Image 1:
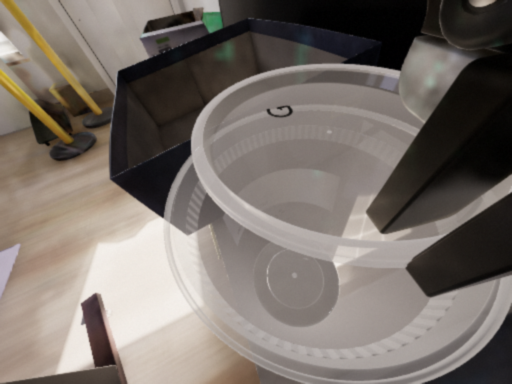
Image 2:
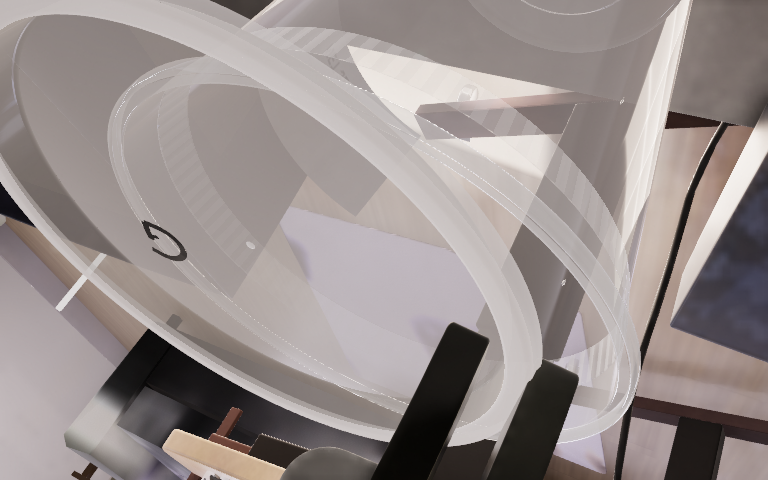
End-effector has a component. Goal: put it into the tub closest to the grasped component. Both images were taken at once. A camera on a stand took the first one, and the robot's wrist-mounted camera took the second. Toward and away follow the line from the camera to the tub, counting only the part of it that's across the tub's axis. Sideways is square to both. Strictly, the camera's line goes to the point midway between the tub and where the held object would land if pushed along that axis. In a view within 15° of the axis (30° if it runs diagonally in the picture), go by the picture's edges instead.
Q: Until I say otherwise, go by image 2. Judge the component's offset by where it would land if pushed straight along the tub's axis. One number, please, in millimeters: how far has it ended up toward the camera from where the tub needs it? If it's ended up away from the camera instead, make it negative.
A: +9.3 mm
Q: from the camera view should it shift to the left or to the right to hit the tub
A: to the right
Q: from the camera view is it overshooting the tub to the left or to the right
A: to the left
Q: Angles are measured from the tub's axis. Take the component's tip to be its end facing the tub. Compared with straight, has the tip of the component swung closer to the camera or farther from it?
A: farther
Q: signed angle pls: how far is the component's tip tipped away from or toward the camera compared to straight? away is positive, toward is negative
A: +3°
